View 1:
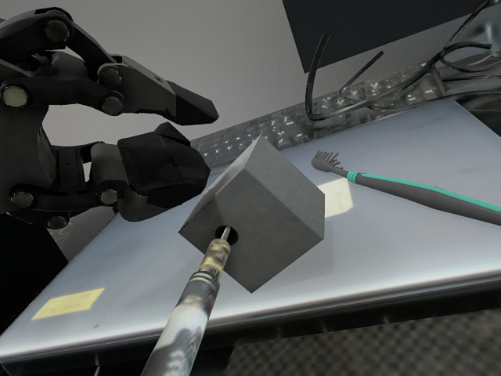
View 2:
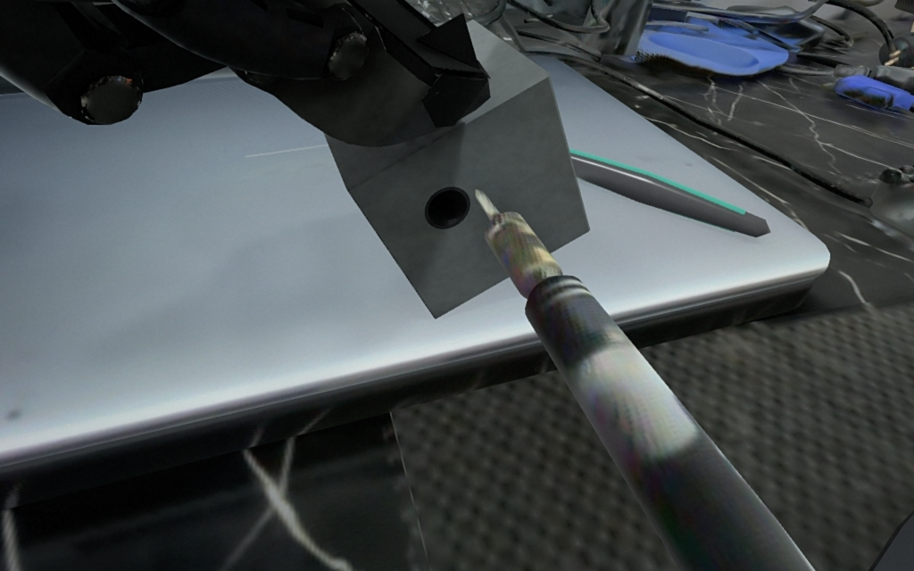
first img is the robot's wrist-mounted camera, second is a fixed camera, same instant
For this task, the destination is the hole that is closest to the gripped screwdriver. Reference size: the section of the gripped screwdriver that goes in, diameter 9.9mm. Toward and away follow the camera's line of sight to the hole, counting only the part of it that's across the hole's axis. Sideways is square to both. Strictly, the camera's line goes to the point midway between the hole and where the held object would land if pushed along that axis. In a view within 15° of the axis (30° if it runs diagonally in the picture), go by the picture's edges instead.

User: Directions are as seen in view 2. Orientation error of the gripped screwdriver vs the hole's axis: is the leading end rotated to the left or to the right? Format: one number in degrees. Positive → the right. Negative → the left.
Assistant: +1

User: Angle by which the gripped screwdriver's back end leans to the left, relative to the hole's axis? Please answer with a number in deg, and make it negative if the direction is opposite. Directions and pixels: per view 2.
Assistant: +1

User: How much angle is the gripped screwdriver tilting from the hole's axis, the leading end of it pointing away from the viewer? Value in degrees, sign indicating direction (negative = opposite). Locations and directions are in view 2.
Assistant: -1

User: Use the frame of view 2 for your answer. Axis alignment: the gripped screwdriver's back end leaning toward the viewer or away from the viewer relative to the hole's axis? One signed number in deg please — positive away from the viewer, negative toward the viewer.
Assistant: +1

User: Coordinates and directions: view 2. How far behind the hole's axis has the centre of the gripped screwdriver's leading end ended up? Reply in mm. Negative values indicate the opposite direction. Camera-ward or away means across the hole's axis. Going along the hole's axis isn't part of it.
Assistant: -2.8

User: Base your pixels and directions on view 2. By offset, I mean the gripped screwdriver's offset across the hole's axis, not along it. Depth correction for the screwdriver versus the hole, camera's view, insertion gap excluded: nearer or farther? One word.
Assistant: farther

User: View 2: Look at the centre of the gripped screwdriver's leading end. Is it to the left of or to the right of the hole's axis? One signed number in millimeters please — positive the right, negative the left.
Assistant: +8.9

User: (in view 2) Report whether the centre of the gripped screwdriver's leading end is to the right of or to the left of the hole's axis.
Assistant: Right
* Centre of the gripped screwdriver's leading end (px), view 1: (229, 225)
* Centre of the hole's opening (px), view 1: (226, 235)
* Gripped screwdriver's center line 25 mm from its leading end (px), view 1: (216, 255)
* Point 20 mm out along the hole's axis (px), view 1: (217, 257)
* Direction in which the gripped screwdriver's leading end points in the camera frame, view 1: [0.18, -0.46, 0.87]
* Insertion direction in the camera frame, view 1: [0.18, -0.43, 0.88]
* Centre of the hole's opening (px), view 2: (447, 208)
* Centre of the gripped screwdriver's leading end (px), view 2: (475, 188)
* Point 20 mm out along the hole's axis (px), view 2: (475, 251)
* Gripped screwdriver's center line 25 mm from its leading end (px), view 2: (515, 245)
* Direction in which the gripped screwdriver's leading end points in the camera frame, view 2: [-0.33, -0.63, 0.70]
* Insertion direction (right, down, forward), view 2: [-0.35, -0.61, 0.71]
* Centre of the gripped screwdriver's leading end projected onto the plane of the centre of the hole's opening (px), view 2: (470, 181)
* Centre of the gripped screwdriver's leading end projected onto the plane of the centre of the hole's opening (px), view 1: (231, 221)

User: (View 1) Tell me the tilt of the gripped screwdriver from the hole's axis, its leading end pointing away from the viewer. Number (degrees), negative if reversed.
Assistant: -1

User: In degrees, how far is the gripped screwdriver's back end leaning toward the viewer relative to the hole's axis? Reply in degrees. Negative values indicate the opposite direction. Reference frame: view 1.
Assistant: -1
